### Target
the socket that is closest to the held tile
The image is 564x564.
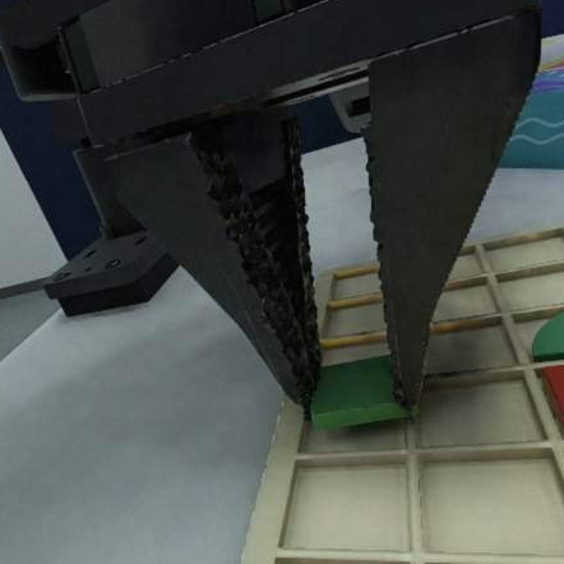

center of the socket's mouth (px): (351, 416)
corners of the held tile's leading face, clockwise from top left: (307, 382), (395, 367), (418, 415), (314, 431)
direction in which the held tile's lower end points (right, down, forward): [0.26, 0.85, 0.45]
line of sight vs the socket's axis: 51°
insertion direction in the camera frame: [0.32, 0.80, 0.50]
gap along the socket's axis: 3.6 mm
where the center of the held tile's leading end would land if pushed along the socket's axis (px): (359, 407)
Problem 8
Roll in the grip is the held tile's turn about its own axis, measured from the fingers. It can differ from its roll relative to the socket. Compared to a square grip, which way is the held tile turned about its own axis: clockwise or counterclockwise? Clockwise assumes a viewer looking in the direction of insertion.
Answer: counterclockwise
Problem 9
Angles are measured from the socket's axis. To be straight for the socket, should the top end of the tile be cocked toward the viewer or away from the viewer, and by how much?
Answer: Toward the viewer, 5°
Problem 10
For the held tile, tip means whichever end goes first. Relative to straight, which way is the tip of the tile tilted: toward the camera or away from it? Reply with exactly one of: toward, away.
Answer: toward
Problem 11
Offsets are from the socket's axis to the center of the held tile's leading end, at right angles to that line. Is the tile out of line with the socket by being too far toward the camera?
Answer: No
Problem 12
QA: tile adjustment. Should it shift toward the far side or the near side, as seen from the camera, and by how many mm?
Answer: Near side, 3.3 mm
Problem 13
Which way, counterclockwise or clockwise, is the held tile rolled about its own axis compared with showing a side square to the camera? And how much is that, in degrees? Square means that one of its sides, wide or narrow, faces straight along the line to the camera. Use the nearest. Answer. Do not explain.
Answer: counterclockwise, 5°
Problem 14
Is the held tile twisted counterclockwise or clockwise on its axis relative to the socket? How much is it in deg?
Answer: counterclockwise, 12°
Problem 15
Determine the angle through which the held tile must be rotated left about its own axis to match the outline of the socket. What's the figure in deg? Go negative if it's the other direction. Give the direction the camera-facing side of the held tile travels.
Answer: 12
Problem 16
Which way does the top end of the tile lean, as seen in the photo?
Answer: Right
